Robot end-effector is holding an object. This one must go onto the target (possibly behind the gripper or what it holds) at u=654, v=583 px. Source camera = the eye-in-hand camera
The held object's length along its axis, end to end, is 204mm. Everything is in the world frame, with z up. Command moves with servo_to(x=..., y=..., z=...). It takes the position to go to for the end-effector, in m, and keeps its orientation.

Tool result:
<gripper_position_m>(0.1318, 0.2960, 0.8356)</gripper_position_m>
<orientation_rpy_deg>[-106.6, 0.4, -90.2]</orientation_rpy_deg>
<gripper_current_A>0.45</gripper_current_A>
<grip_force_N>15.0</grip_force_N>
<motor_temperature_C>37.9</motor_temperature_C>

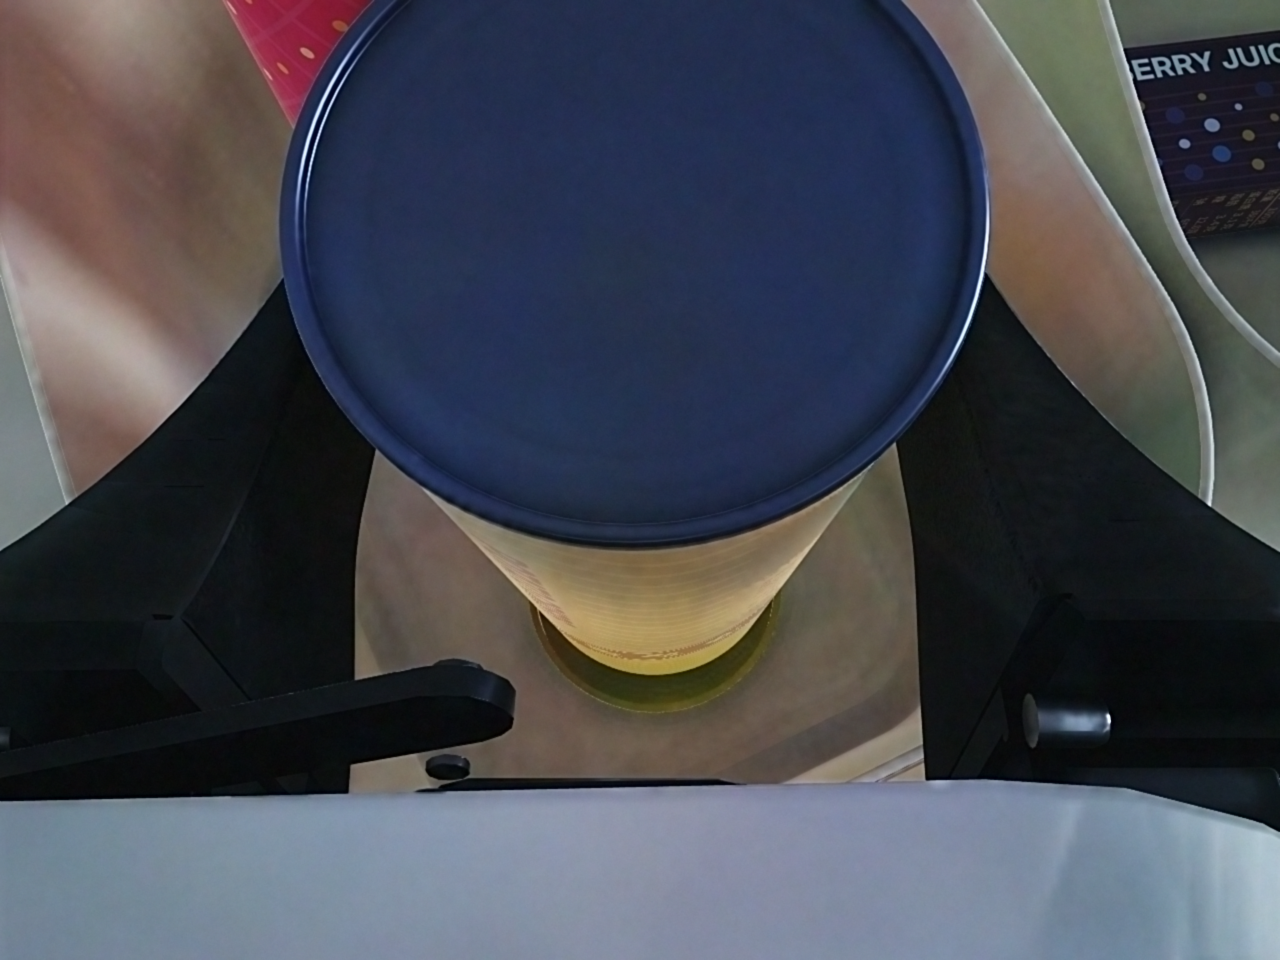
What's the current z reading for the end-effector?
0.8356
